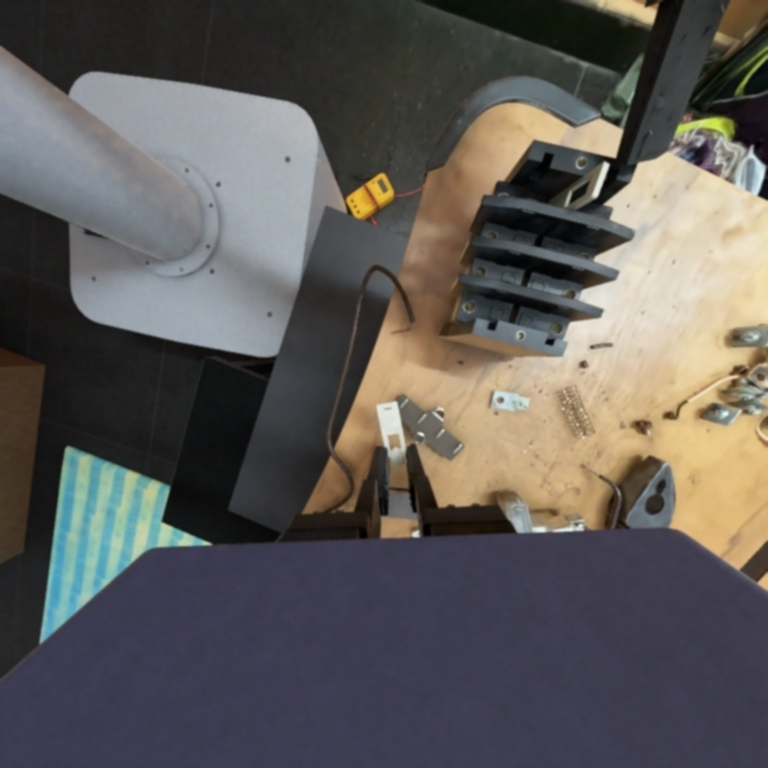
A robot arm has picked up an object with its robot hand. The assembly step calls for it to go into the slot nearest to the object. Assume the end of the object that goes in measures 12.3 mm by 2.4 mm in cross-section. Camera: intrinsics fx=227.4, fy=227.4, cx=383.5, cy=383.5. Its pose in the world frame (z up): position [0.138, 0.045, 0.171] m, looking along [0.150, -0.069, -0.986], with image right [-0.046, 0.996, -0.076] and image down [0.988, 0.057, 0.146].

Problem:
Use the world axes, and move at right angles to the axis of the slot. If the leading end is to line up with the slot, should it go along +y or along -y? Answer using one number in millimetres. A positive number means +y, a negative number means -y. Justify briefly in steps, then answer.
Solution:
Move right ≈ 0.7 mm, along [0.00, 1.00, 0.02]
Move farther from the camera ≈ -5.5 mm, along [0.00, 0.02, -1.00]
y: 0.7 × 1.0 + -5.5 × 0.02 = 0.6 mm
Answer: 0.6
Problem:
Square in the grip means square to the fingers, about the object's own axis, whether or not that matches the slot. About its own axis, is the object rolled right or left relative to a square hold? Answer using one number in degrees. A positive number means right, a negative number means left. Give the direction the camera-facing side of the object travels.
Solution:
-8
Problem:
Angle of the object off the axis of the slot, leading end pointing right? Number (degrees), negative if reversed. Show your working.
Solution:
Leading end at (398, 464)
30 mm back along its center line: (389, 417)
If it were straight, that would be at (401, 417)
The difference has a component of 11.9 px left
At about 1.7 px/mm, that's 11.9 / 1.7 = 7.0 mm
Its tail end leans asin(7.0 / 30) = 13° that way, so its leading end points right
Answer: 13
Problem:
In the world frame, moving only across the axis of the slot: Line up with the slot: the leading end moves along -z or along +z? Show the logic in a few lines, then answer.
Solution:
Move right ≈ 0.7 mm, along [0.00, 1.00, 0.02]
Move farther from the camera ≈ -5.5 mm, along [0.00, 0.02, -1.00]
z: 0.7 × 0.02 + -5.5 × -1.0 = 5.5 mm
Answer: +z
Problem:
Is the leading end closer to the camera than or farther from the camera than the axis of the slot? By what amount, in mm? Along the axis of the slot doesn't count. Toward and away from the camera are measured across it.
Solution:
5.5 mm farther
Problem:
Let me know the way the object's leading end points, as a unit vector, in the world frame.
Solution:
[0.97, 0.23, -0.02]
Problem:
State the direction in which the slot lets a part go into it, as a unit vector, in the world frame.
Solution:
[1.00, 0.00, 0.00]
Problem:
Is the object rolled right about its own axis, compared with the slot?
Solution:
No
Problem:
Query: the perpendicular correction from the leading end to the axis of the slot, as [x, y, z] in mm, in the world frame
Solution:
[0.0, 0.5, 5.5]
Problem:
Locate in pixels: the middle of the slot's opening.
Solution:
(398, 489)
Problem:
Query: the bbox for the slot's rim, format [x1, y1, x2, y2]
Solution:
[387, 486, 409, 491]
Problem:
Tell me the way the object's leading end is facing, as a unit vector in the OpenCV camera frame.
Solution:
[0.19, 0.97, 0.15]
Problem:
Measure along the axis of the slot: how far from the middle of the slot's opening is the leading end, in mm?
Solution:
12.7 mm
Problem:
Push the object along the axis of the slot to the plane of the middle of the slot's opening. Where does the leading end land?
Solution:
(397, 483)
